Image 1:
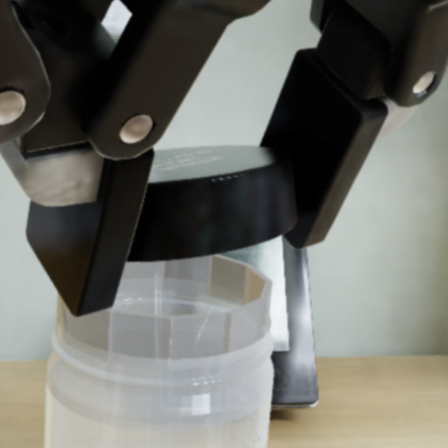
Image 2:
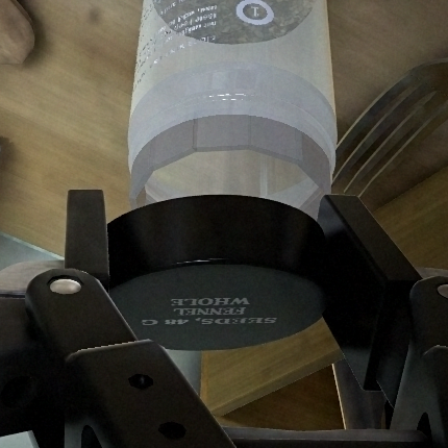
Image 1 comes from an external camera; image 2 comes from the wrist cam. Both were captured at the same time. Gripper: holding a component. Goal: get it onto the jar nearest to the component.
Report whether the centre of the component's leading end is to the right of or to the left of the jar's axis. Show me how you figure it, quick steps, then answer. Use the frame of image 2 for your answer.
Leading end at [205, 251], jar at [228, 210]
Gap along the axis ≈ 8.8 mm
Pushed straight on, it lands at [206, 216]
Its miss has a component of 22.3 px to the left
Scale that way ≈ 4.87 px/mm
Offset = 22.3 / 4.87 = 4.6 mm
Answer: left
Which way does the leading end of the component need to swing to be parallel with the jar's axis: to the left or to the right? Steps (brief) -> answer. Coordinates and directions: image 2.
Leading end at [205, 251]
10 mm back along its center line: [208, 296]
If it were straight, that would be at [203, 293]
The difference has a component of 4.4 px to the right
At about 5.12 px/mm, that's 4.4 / 5.12 = 0.9 mm
Its back end leans asin(0.9 / 10) = 5° that way, so its leading end points to the left
Answer: right
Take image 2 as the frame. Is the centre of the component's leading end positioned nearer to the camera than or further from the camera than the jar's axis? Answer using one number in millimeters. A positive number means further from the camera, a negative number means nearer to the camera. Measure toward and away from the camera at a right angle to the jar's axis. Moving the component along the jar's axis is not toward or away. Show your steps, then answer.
Image 2: leading end at [205, 251], jar at [228, 210]
Image 1: leading end at [179, 229], jar at [167, 278]
Let g be the gap along the axis, d the offset away from image 2's camera, and s the offset to the right in image 2
s ≈ -4.6 mm
In image 2 it looks 8.4 mm out along the axis: 0.8 g + 0.6 d + 0.01 s = 8.4
In image 1 it looks 1.7 mm across the axis (right is positive): -0.68 d - 0.74 s = 1.7
Solving: g = 8.7 mm, d = 2.5 mm
Answer: 2.5
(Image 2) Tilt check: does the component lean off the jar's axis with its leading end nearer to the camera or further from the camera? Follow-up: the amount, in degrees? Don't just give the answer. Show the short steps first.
If it were straight, the component would be seen about 56° from end-on
It's seen about 64° from end-on
Its back end leans 64 - 56 = 8° further from the camera, so its leading end points nearer to the camera
Answer: 8° nearer
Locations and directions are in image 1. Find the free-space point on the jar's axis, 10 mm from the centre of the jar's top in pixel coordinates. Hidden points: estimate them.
[170, 229]
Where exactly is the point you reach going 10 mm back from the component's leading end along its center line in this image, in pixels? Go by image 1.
[174, 179]
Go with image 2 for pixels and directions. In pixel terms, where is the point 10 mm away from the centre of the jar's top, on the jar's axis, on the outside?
[228, 250]
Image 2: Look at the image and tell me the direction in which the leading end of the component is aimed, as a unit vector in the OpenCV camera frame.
[0.01, -0.89, 0.46]
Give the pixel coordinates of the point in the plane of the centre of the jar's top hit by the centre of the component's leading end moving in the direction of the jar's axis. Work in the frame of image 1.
[176, 270]
